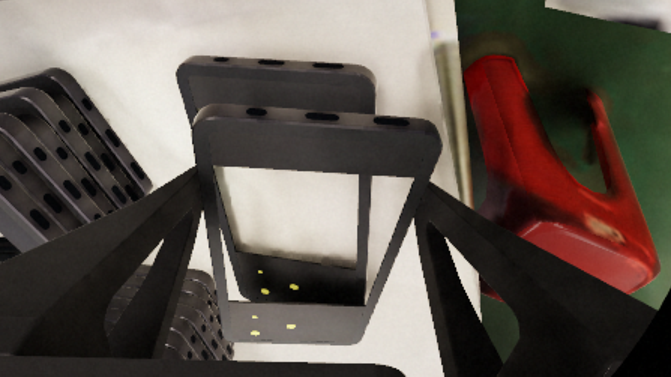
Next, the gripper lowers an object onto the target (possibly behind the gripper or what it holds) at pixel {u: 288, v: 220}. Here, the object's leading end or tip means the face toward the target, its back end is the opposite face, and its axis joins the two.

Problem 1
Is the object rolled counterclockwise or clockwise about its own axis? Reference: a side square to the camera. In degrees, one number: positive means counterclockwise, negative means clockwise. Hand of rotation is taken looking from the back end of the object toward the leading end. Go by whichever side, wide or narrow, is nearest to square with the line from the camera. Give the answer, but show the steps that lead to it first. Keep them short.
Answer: Across its leading end, its midline runs from [214, 250] to [388, 258]
Square to the camera, that would run from [215, 253] to [389, 256]
So it's rolled about 3° clockwise
Final answer: -3

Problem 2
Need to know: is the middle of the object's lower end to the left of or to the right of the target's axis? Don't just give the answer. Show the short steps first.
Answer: Leading end at [303, 254], target at [288, 220]
Gap along the axis ≈ 15.6 mm
Pushed straight on, it lands at [310, 225]
Its miss has a component of 22.6 px right
Scale that way ≈ 2.13 px/mm
Offset = 22.6 / 2.13 = 10.6 mm
Final answer: Right

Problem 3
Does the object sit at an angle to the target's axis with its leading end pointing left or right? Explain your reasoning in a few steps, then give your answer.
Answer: Leading end at [303, 254]
10 mm back along its center line: [302, 277]
If it were straight, that would be at [297, 276]
The difference has a component of 5.0 px right
At about 2.43 px/mm, that's 5.0 / 2.43 = 2.1 mm
Its back end leans asin(2.1 / 10) = 12° that way, so its leading end points left
Final answer: Left

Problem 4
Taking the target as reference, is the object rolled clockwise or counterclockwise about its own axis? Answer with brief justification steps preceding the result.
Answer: Across its leading end, its midline runs from [214, 250] to [388, 258]
Matched to the target, that would run from [216, 257] to [390, 251]
So it's rolled about 8° clockwise
Final answer: Clockwise

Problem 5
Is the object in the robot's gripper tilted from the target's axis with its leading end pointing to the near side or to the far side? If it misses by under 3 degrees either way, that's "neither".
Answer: neither

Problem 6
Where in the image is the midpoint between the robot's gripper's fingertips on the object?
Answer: [312, 186]

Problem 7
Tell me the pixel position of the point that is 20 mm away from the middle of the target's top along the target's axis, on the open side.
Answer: [276, 258]

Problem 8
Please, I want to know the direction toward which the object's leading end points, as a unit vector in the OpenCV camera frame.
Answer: [-0.01, -0.62, 0.78]
